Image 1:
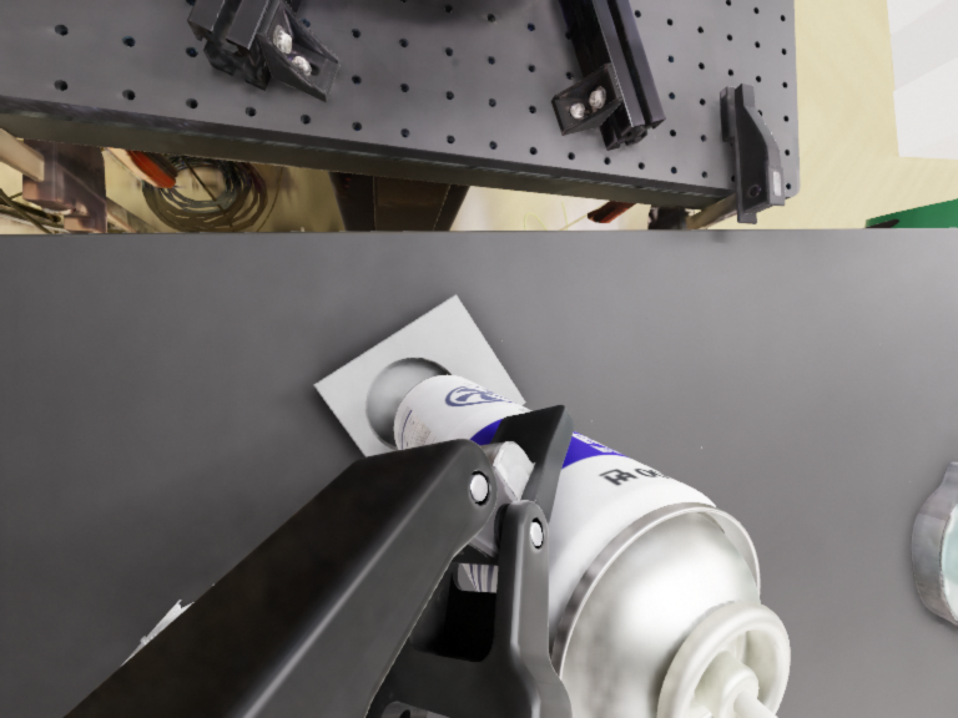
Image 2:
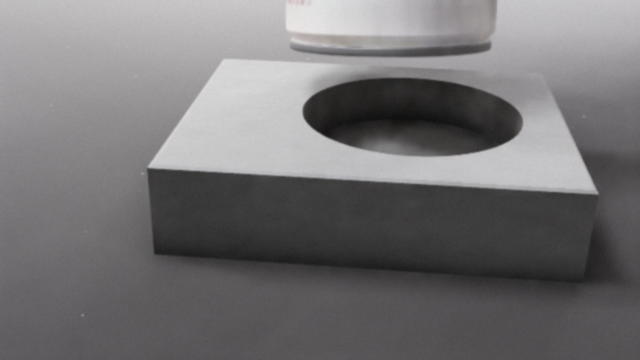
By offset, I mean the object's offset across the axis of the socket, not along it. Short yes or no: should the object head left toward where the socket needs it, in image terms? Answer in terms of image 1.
Yes

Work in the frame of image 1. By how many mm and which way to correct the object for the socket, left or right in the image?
15.1 mm left

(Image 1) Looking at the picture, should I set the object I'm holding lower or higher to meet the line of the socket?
higher

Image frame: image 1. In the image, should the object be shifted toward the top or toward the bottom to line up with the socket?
Toward the top

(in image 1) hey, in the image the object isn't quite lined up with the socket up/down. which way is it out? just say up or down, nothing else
down

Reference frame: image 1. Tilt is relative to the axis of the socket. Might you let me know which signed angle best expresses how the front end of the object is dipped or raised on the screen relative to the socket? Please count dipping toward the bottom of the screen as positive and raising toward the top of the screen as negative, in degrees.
-8°

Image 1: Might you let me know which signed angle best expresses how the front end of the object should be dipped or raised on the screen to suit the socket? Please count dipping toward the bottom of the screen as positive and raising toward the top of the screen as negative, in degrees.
+8°

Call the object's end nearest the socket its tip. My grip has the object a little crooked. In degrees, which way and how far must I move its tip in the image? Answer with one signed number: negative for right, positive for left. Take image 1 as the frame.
-8°
